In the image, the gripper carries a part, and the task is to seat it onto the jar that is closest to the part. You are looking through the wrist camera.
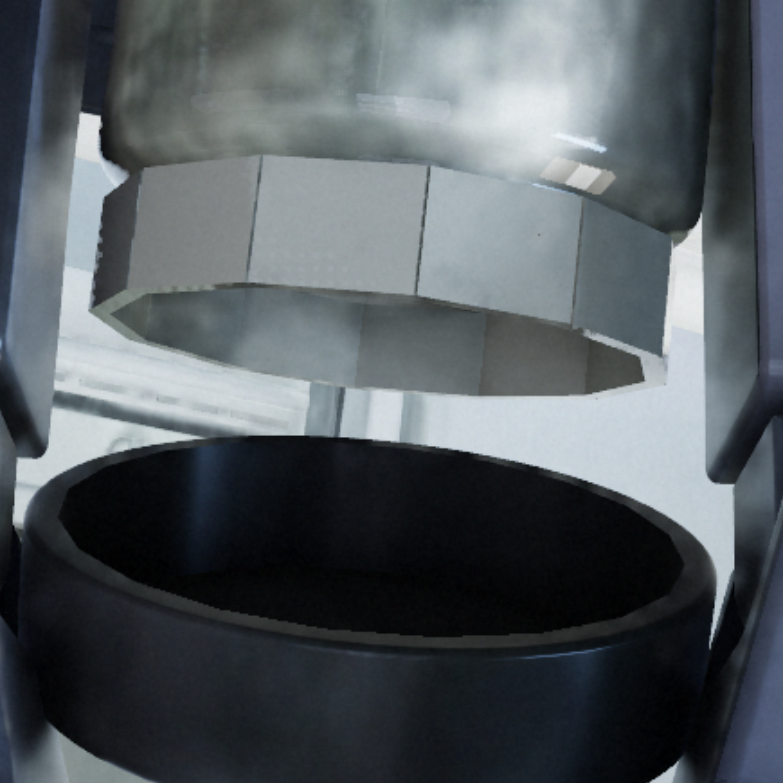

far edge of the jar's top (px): [375, 391]
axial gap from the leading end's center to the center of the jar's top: 12 mm
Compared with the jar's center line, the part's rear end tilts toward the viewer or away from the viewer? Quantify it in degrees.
away, 22 deg
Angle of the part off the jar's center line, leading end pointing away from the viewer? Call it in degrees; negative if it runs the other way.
-22
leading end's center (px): [371, 526]
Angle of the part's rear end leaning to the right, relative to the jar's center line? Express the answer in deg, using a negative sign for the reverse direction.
1
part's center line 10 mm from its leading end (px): [358, 671]
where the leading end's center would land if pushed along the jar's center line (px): [391, 344]
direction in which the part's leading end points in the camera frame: [0.08, -0.98, -0.20]
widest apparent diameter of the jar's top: 576 px
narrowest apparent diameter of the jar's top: 99 px
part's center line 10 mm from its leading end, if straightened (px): [354, 681]
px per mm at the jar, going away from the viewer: 2.5
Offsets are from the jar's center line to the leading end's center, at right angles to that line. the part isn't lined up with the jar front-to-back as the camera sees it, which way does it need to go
back, away from the camera
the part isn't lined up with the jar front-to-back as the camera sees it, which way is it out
forward, toward the camera
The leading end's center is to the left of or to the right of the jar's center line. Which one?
right
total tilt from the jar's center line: 22 deg
